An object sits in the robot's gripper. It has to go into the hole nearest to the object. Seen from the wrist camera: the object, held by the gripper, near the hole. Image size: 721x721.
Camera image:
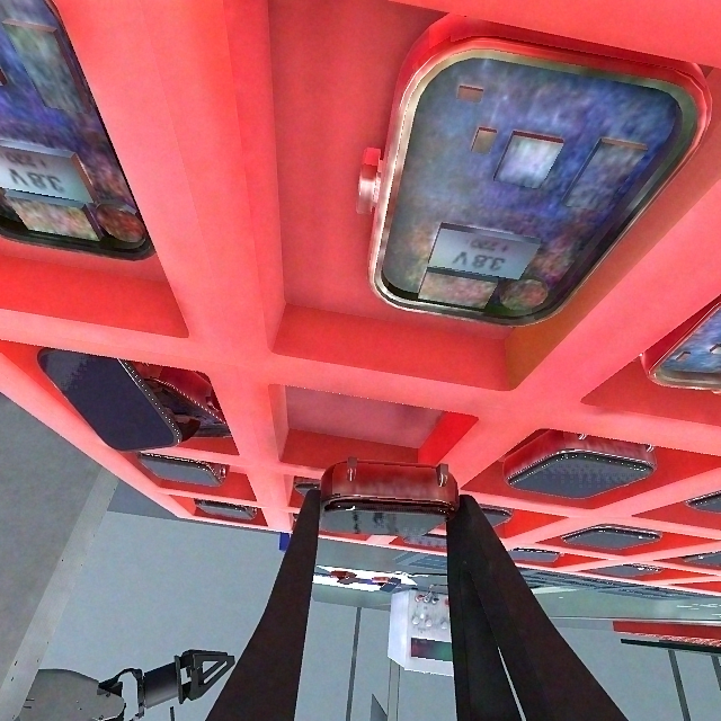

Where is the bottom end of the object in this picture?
(380, 478)
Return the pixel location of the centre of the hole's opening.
(359, 445)
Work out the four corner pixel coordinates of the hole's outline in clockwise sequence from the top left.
(265, 382), (483, 417), (419, 484), (278, 463)
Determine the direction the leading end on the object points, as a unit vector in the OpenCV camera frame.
[0.03, -0.84, 0.54]
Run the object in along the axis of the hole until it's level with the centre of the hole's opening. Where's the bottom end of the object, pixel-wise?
(383, 441)
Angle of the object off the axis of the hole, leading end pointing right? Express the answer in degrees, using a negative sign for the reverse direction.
-5
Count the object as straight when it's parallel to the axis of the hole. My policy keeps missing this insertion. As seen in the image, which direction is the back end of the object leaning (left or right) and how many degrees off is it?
Right, 5 degrees
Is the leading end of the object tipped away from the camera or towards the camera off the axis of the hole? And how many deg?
1° away
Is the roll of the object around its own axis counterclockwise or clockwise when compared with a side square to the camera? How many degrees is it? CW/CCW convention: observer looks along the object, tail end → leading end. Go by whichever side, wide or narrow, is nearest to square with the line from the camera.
10° clockwise
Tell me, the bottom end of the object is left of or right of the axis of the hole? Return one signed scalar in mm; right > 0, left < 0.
7.5
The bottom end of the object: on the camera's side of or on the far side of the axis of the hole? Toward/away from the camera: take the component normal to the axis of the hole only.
Camera's side
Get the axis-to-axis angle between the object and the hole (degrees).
5
